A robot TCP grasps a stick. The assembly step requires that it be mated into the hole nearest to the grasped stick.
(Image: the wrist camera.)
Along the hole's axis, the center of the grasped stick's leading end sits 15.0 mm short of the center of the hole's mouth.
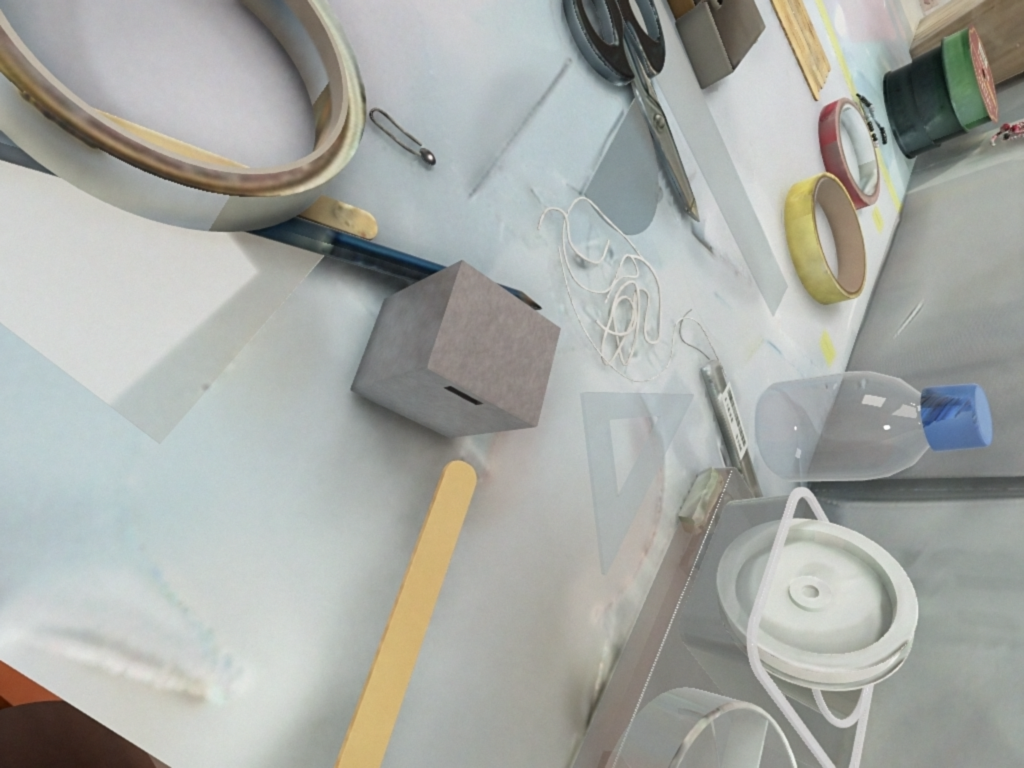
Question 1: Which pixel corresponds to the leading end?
[464, 463]

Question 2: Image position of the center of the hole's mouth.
[463, 395]

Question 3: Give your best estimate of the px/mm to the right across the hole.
3.9

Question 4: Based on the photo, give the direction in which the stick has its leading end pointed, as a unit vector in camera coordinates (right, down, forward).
[0.29, -0.87, 0.40]

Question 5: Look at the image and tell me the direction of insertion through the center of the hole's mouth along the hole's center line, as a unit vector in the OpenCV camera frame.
[0.24, -0.90, 0.37]

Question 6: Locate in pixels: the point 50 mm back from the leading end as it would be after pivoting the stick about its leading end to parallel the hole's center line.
[405, 674]

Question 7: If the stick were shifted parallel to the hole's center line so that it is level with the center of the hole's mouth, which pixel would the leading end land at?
[479, 409]

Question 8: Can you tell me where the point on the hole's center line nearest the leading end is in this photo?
[447, 451]

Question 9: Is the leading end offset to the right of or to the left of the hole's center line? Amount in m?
Right, 0.005 m

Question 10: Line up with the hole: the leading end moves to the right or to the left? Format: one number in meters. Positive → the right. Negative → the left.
-0.005

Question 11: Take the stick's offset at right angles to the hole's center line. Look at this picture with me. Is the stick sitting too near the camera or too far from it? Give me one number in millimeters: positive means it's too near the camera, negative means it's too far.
-7 mm

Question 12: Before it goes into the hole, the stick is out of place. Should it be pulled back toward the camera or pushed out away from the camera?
Pulled back

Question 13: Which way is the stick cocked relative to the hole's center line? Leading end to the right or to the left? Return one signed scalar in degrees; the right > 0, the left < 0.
4

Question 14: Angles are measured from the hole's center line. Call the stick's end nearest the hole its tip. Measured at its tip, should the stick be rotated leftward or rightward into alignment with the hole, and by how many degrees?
Leftward, 4°

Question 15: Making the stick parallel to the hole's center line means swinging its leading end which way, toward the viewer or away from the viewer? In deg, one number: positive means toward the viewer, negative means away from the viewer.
1

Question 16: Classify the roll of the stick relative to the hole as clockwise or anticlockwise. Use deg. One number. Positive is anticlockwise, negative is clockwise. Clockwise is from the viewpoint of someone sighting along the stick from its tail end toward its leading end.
3
